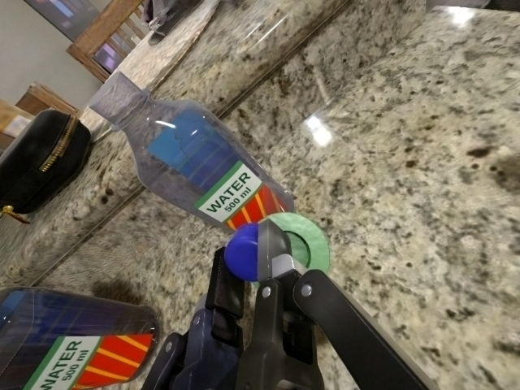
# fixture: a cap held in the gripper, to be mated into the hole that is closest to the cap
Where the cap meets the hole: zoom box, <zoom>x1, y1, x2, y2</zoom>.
<zoom>160, 150, 360, 350</zoom>
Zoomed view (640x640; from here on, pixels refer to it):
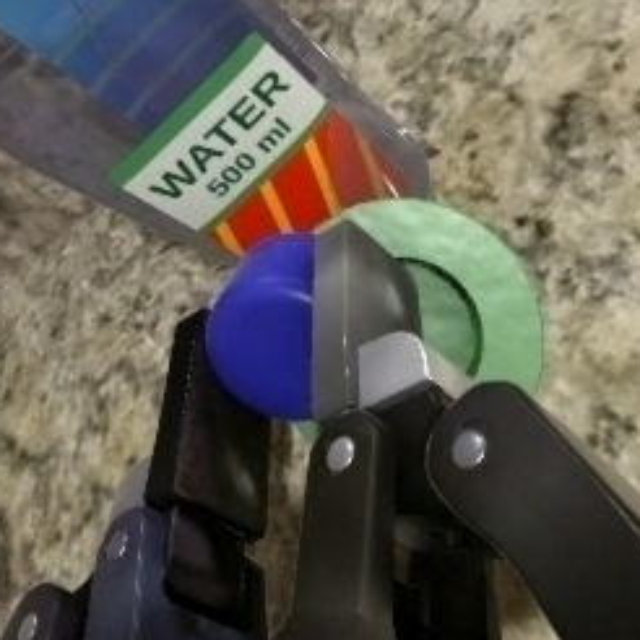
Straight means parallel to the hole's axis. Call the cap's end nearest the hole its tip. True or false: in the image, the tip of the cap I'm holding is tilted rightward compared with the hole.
True
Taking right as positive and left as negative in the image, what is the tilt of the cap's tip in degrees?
9°
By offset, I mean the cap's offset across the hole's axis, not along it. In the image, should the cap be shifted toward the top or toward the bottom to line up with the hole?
Toward the bottom
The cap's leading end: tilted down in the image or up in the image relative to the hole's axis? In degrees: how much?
26° up
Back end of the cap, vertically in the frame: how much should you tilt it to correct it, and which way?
26°, up
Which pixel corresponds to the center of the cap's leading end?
[307, 301]
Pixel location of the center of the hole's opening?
[402, 337]
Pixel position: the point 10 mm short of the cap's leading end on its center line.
[294, 331]
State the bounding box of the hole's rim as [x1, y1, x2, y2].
[323, 257, 482, 419]
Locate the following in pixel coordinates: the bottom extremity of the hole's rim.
[403, 420]
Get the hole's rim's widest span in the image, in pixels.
164
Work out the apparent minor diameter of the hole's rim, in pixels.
159
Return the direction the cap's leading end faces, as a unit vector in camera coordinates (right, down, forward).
[0.23, -0.36, 0.91]
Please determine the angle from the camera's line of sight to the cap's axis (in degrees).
36
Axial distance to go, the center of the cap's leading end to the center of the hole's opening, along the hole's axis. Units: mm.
Unclear when looking along the axis: about 7 to 23 mm. A side view would help.
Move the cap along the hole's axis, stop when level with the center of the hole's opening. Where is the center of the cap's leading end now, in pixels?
[312, 295]
